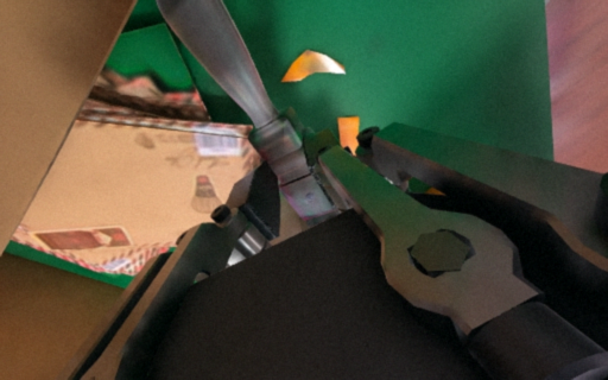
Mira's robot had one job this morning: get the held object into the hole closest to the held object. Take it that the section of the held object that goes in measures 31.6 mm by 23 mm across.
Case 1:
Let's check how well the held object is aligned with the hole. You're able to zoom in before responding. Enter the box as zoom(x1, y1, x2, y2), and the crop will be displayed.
zoom(170, 30, 450, 310)
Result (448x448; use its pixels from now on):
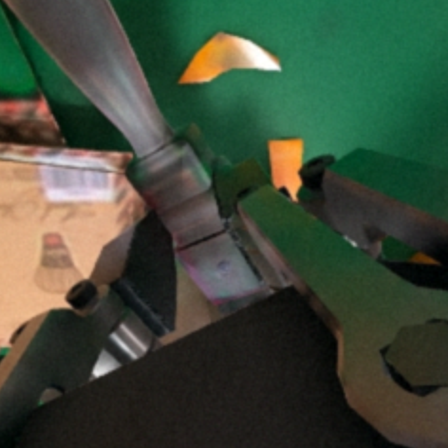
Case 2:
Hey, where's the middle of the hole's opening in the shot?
[251, 274]
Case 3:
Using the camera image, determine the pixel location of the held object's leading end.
[247, 278]
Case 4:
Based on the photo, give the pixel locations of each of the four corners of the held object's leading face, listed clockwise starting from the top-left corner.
[218, 272], [279, 250], [282, 285], [213, 307]
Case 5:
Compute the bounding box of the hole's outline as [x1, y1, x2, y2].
[210, 237, 300, 316]
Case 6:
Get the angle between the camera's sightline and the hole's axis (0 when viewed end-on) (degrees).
50°
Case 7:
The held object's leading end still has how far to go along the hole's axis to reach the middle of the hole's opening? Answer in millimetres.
2 mm
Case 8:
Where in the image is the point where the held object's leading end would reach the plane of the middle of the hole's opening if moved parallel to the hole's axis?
[248, 280]
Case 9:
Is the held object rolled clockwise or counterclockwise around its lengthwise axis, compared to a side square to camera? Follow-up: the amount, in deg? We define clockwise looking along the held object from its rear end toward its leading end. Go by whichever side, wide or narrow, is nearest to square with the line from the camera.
Clockwise, 24°
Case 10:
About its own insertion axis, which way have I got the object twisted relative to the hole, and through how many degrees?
Clockwise, through 15 degrees.
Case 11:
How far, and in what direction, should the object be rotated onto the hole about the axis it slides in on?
15 degrees counterclockwise
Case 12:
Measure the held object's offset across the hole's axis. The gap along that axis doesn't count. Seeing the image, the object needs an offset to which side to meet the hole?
The right
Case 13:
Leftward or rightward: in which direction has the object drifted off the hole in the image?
Leftward
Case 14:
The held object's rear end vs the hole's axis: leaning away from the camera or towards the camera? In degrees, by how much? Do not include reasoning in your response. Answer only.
Away, 3°
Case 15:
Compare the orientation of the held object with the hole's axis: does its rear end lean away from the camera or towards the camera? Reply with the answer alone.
Away
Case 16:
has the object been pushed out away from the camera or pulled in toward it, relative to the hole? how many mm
pulled in toward the camera, 2 mm
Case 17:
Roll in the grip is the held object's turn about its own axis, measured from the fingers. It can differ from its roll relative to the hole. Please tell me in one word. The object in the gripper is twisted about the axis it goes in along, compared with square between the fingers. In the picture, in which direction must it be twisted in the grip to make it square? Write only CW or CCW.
CCW
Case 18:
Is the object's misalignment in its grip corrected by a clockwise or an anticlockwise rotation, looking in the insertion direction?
Anticlockwise
